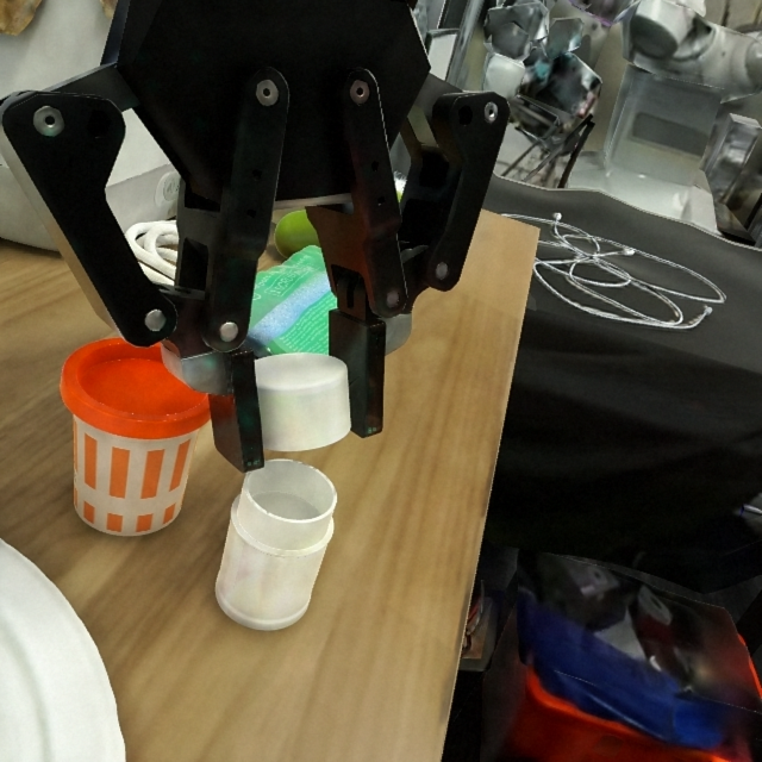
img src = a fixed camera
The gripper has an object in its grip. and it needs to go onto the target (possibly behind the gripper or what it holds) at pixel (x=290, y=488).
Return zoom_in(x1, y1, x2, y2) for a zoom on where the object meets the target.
zoom_in(110, 320, 350, 560)
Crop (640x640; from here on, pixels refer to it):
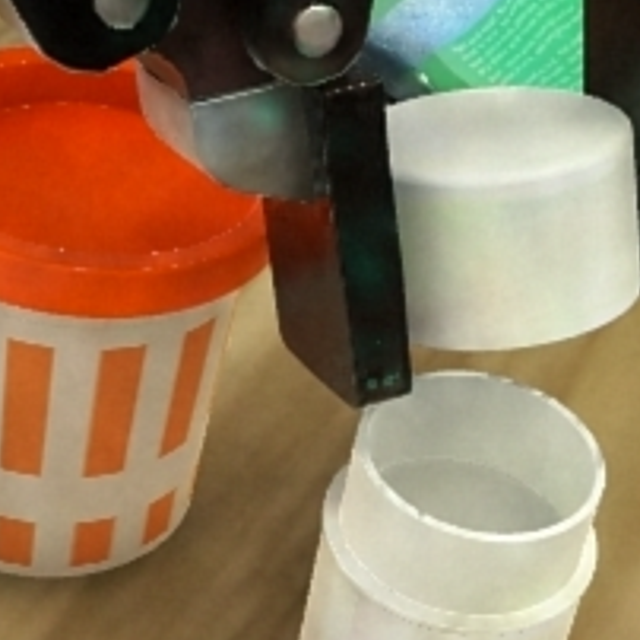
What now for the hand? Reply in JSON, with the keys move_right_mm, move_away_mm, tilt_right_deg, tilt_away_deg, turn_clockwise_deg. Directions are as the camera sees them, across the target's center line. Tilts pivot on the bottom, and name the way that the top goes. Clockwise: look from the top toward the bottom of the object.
{"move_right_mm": 2.7, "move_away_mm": -4.9, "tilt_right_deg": 17, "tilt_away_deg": -11, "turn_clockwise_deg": 0}
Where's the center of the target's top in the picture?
(482, 450)
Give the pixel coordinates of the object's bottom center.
(499, 291)
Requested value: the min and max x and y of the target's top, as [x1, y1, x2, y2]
[358, 369, 605, 539]
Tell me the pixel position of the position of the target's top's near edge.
(461, 534)
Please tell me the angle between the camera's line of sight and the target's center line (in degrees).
50.8 deg
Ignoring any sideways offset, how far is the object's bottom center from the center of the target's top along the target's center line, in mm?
19 mm
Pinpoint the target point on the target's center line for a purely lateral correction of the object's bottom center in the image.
(516, 321)
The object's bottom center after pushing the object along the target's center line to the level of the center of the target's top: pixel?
(467, 419)
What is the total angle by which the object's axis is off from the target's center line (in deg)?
20.3 deg
